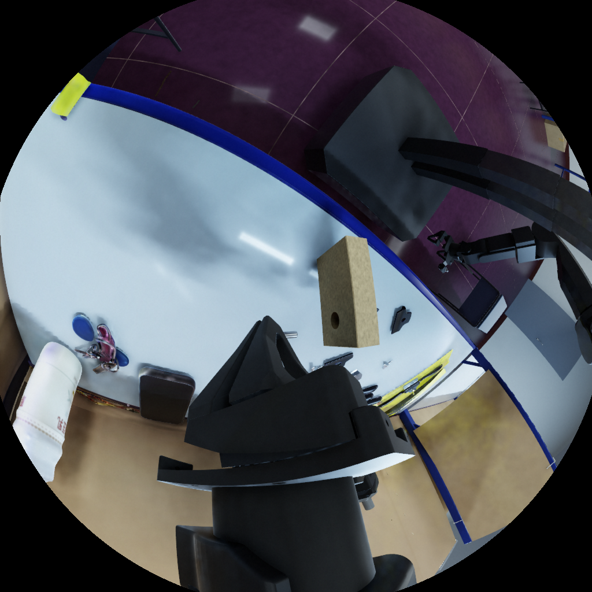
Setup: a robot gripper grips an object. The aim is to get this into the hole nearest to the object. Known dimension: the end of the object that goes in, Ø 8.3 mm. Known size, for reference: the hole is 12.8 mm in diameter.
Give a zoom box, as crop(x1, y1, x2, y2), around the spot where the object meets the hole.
crop(260, 260, 360, 360)
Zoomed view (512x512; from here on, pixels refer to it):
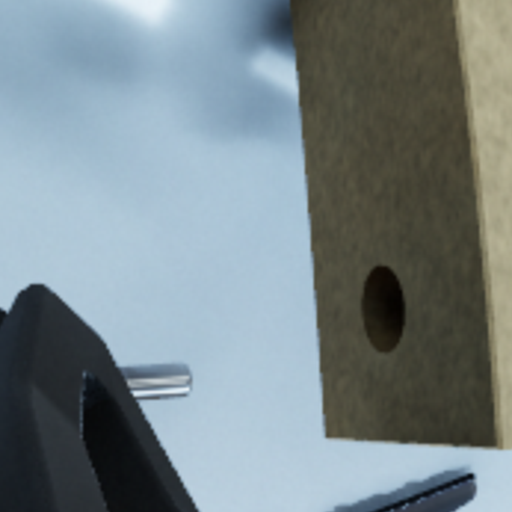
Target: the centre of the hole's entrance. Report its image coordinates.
[382, 309]
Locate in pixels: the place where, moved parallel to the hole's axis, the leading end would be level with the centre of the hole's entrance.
[368, 365]
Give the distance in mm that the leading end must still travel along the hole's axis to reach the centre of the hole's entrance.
28.2 mm
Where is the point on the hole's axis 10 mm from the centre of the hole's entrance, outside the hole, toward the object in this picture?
[320, 313]
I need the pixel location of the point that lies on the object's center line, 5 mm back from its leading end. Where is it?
[153, 381]
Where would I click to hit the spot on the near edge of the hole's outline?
[404, 306]
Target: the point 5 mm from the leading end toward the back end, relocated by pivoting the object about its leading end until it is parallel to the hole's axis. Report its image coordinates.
[154, 381]
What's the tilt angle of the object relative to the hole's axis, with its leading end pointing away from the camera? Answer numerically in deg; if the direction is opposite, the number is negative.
-3
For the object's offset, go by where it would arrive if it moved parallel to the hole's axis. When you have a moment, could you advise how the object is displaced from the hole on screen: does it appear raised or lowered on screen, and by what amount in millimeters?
Lowered, 8.1 mm
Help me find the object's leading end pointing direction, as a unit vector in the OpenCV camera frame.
[0.96, -0.02, 0.27]
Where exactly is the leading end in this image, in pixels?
[188, 379]
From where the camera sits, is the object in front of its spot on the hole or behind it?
behind
